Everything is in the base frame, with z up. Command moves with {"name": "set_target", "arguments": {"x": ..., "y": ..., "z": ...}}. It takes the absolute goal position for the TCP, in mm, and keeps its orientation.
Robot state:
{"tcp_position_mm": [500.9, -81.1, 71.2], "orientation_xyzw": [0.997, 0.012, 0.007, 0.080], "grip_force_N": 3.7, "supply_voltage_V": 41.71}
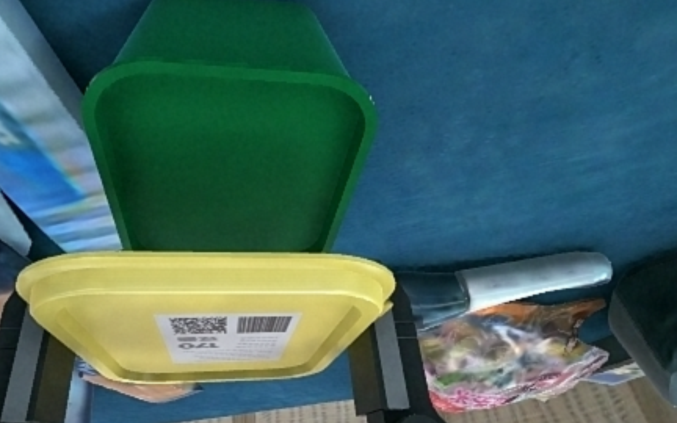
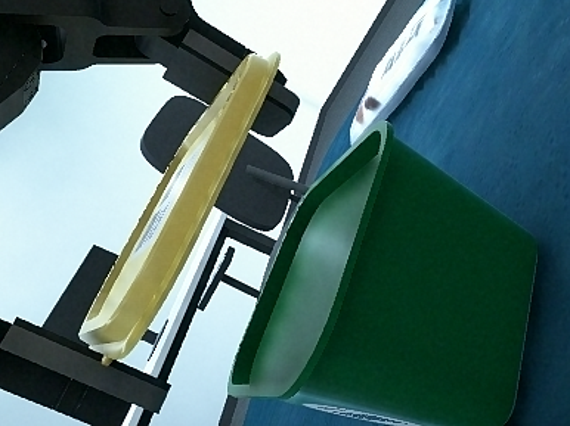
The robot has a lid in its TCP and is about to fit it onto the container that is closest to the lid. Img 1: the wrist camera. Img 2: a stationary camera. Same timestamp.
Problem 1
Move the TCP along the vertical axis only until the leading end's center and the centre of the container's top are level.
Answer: {"name": "set_target", "arguments": {"x": 500.9, "y": -81.1, "z": 35.1}}
